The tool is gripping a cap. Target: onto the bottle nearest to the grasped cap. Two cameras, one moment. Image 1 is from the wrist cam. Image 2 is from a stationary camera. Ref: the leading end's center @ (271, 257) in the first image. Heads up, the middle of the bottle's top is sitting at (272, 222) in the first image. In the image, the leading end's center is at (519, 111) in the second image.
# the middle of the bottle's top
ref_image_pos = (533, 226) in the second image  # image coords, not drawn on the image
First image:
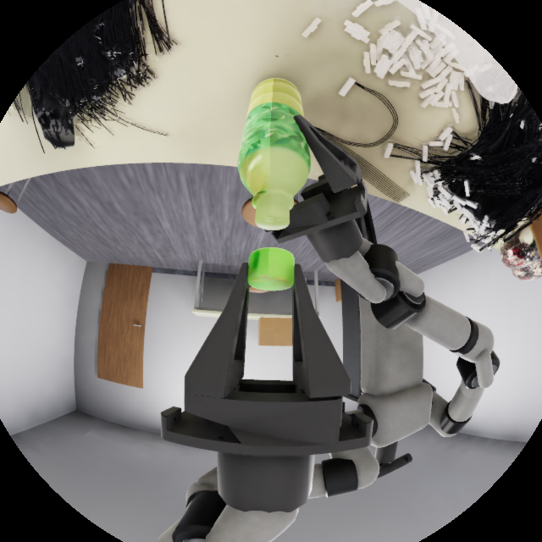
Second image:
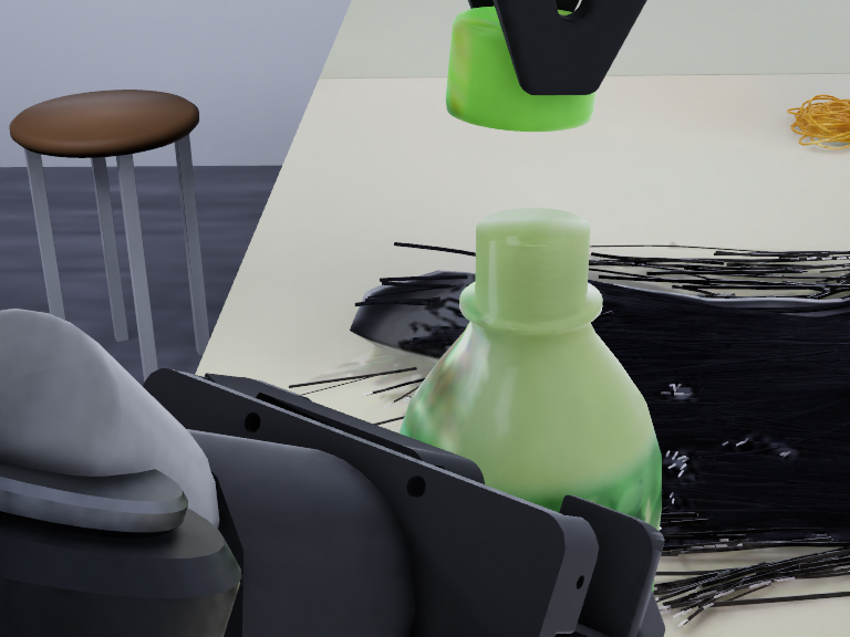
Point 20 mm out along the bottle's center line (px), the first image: (271, 248)
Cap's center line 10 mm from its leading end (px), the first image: (271, 271)
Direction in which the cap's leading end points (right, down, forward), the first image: [0.03, -0.93, 0.37]
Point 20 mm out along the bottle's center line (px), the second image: (534, 135)
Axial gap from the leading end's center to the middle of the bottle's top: 25.3 mm
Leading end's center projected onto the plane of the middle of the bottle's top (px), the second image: (517, 227)
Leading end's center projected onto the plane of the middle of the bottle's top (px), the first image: (272, 224)
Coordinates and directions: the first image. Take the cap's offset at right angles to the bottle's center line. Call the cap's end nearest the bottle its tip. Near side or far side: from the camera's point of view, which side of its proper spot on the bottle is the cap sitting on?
Far side
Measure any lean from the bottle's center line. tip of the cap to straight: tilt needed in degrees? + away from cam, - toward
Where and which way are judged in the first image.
-4°
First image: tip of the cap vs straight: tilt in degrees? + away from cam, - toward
+4°
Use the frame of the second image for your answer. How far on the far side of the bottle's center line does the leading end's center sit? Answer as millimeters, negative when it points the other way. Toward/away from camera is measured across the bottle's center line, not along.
-0.8
